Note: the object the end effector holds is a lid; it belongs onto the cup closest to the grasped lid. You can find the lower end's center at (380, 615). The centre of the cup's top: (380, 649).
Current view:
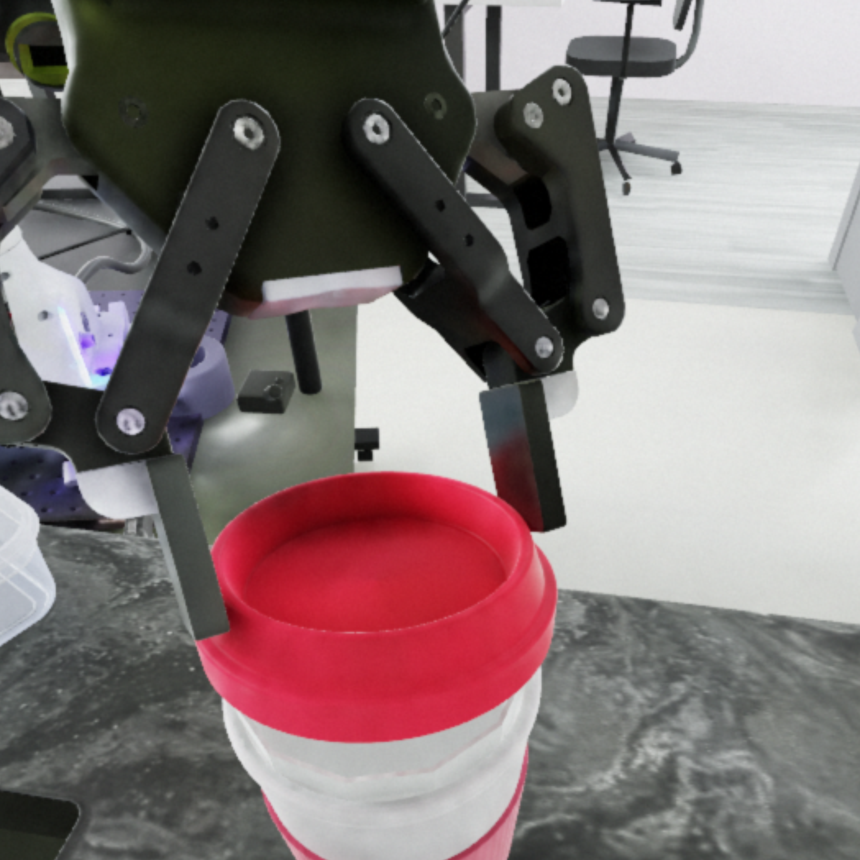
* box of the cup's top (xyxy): [231, 548, 527, 782]
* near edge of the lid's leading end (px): (401, 740)
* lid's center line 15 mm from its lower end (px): (376, 567)
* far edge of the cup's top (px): (366, 549)
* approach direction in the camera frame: [0.01, 0.69, 0.72]
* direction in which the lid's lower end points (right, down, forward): [0.00, 0.83, 0.56]
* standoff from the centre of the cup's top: 14.5 mm
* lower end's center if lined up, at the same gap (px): (375, 614)
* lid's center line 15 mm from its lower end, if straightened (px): (374, 575)
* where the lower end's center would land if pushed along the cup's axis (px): (385, 650)
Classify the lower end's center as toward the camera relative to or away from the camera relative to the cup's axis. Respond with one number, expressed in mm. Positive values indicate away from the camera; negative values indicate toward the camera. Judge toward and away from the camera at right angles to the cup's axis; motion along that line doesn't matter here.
-0.8
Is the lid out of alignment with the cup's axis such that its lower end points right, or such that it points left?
left
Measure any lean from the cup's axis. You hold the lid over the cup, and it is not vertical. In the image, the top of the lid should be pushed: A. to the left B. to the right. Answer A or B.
A
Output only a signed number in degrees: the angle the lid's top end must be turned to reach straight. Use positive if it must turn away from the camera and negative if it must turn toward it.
-11
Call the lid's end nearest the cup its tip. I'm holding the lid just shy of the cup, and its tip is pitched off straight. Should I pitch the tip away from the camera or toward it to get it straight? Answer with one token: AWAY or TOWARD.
AWAY
